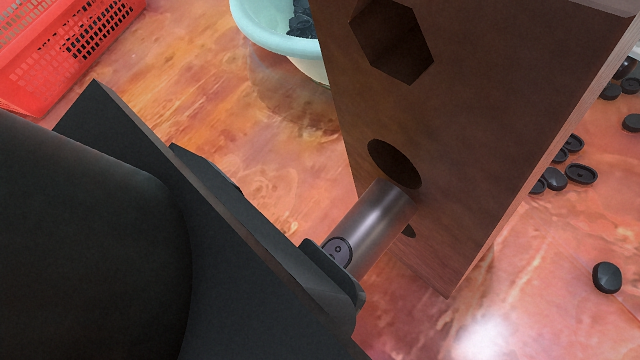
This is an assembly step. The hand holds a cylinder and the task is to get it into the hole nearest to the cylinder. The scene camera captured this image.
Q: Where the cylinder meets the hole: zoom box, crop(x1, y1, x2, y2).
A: crop(280, 120, 510, 350)
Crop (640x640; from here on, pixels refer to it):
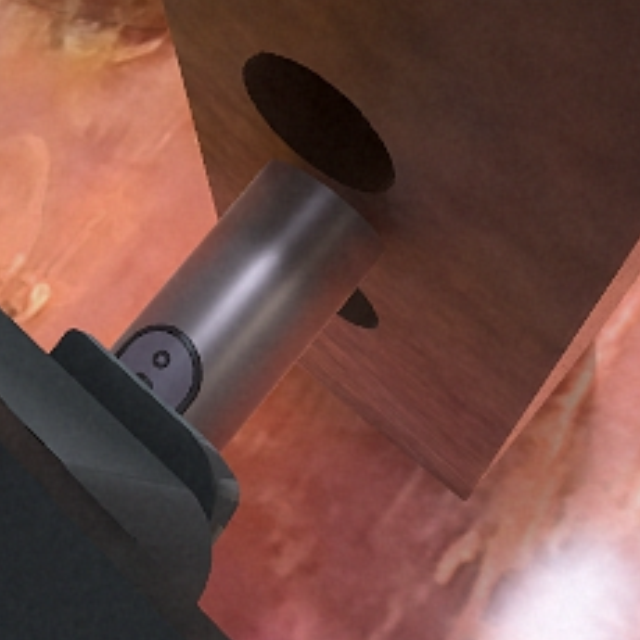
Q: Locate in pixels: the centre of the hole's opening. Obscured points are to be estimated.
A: [315, 124]
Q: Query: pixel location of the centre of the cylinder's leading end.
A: [325, 207]
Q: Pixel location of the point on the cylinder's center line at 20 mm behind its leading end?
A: [243, 305]
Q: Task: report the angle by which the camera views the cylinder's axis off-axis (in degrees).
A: 77
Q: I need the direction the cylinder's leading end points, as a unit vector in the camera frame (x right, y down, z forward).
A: [0.65, -0.75, 0.12]
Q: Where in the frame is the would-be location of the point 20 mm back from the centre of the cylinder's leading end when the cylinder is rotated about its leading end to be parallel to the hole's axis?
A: [241, 300]
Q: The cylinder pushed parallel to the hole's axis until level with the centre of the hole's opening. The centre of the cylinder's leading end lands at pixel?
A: [342, 188]
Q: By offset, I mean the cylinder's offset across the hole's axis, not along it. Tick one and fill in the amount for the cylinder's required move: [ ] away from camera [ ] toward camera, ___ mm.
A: Toward camera, 12.5 mm
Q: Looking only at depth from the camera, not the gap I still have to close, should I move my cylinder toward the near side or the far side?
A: Toward the near side.
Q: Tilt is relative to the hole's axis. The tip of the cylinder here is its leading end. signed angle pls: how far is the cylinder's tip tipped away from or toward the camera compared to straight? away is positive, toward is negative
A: -6°
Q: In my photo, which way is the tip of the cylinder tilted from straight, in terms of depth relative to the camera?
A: Toward the camera
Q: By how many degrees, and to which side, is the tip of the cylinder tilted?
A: 2° to the left
